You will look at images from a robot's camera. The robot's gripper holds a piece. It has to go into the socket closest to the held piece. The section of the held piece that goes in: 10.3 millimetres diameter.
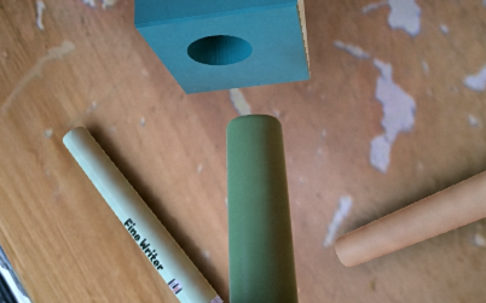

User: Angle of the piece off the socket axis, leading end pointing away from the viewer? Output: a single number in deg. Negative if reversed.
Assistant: +1

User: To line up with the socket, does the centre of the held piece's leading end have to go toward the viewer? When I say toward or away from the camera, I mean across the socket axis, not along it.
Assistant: no

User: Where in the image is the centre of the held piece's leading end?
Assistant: (253, 122)

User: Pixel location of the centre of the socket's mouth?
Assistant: (219, 51)

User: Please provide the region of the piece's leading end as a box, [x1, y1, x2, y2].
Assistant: [225, 111, 282, 131]

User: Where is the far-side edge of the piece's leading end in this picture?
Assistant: (253, 131)

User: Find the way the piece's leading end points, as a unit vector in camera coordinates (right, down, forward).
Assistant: [-0.05, -0.95, 0.30]

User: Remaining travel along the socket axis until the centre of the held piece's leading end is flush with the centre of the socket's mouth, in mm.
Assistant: 14 mm

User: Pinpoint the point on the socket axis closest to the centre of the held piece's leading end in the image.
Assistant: (222, 127)

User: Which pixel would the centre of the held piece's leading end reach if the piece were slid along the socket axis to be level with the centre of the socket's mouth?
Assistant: (249, 44)

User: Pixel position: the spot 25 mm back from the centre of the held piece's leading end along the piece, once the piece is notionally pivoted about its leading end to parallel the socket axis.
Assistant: (262, 275)
